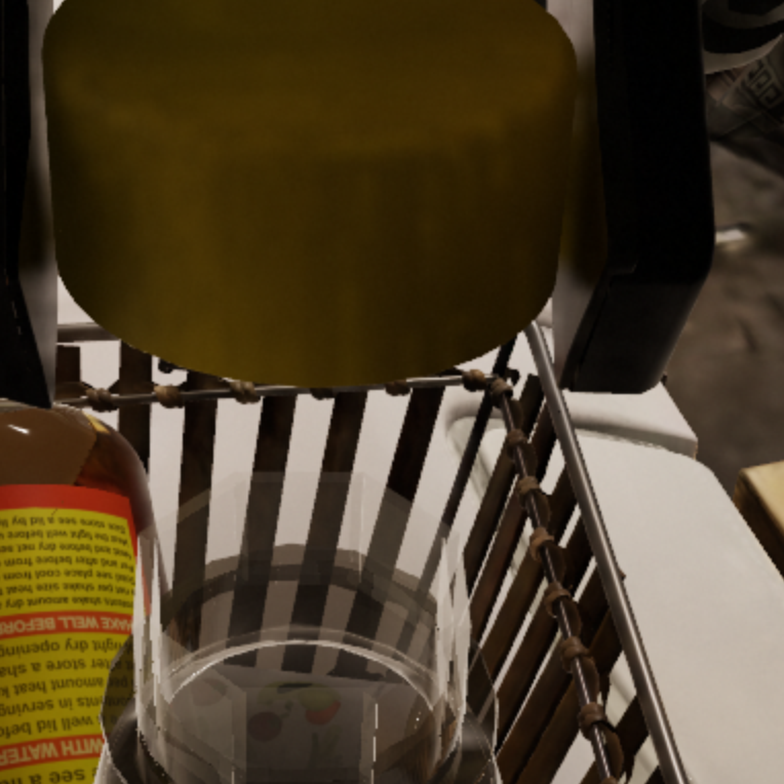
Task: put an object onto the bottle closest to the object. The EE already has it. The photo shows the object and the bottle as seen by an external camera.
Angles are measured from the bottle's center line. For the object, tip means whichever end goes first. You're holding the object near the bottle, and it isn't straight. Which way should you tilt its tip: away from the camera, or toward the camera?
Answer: away
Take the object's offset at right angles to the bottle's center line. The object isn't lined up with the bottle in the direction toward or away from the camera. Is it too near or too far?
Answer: Too near
